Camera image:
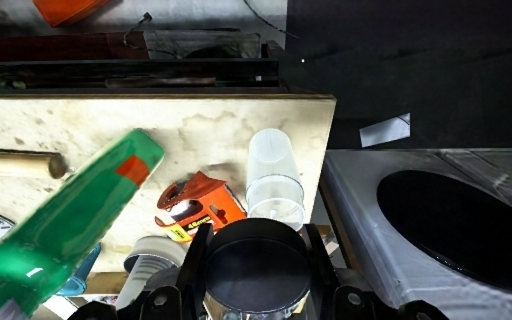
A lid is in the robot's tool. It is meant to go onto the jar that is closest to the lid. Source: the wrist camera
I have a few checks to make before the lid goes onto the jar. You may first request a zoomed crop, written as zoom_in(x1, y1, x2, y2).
zoom_in(110, 80, 350, 320)
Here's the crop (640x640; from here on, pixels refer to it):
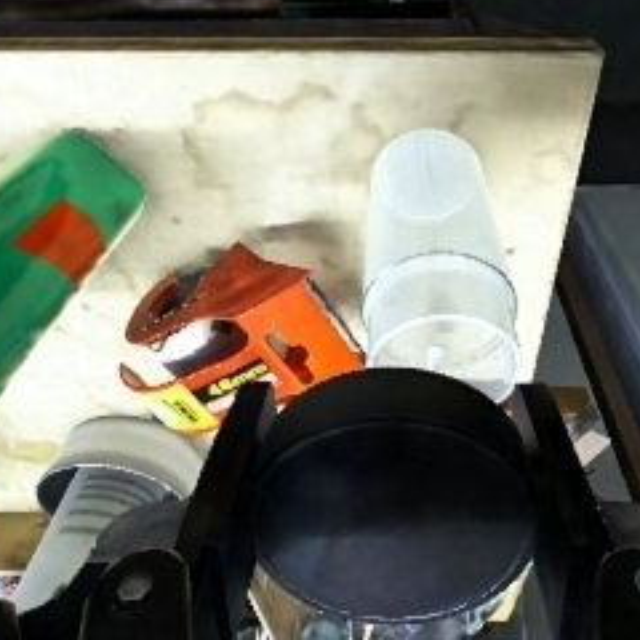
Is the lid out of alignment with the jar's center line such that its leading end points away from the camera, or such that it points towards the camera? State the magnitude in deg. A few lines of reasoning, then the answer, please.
If it were straight, the lid would be seen about 59° from end-on
It's seen about 48° from end-on
Its rear end leans 59 - 48 = 11° towards the camera, so its leading end points away from the camera
Answer: 11 degrees away
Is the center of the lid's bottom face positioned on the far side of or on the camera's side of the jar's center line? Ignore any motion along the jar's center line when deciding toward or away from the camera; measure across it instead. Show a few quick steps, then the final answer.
Leading end at [392, 474], jar at [443, 371]
Gap along the axis ≈ 36.9 mm
Pushed straight on, it lands at [393, 331]
Its miss has a component of 41.4 px towards the camera
Scale that way ≈ 2.72 px/mm
Offset = 41.4 / 2.72 = 15.2 mm
Answer: Camera's side
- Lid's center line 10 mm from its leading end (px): [392, 522]
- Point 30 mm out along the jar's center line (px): [453, 482]
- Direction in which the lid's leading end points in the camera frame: [0.01, -0.38, 0.92]
